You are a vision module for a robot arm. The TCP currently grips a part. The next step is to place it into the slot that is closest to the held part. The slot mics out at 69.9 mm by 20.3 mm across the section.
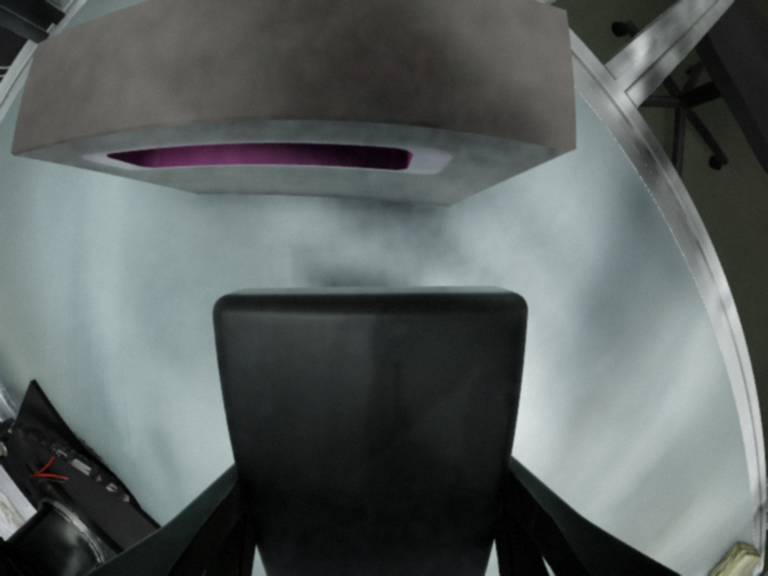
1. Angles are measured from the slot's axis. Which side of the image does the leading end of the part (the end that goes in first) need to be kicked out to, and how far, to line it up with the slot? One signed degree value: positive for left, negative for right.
-5°
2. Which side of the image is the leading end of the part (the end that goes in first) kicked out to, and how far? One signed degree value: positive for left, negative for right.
5°
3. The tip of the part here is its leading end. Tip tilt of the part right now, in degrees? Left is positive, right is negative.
+5°
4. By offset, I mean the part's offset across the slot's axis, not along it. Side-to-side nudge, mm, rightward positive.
-28.7 mm
